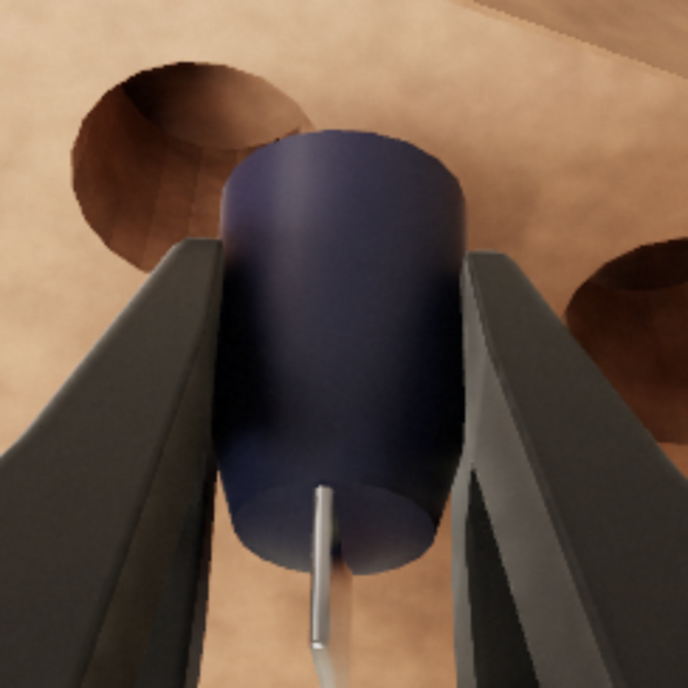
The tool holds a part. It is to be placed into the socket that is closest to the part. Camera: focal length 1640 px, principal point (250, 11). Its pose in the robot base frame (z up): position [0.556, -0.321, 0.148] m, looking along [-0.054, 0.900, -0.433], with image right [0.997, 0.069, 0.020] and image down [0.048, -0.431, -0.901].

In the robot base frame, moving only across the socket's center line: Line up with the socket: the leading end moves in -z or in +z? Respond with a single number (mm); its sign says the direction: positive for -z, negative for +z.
0

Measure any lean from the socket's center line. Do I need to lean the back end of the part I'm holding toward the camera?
Yes.

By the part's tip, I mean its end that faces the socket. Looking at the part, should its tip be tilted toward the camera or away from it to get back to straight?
away

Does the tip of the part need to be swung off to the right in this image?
Yes.

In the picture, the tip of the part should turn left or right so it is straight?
right

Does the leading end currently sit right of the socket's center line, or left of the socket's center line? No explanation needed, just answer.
Right

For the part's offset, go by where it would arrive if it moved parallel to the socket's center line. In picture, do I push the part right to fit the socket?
No

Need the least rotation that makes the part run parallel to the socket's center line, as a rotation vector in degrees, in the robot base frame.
[-20, 0, -1]

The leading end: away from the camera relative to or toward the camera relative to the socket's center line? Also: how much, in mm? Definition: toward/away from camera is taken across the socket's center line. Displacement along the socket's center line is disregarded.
Toward, 1 mm

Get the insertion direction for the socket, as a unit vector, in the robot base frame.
[0.00, 1.00, 0.00]

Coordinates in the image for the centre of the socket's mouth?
(199, 177)

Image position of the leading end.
(343, 208)

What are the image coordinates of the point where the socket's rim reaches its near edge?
(210, 61)

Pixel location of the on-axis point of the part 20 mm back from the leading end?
(336, 449)

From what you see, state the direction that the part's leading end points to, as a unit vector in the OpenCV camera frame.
[0.06, -0.72, 0.70]

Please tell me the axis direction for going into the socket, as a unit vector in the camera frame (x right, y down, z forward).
[0.07, -0.43, 0.90]

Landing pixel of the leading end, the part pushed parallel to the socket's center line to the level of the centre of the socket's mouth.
(344, 182)

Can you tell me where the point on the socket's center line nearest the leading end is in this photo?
(195, 203)

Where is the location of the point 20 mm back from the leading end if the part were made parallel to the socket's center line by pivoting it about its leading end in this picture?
(337, 377)
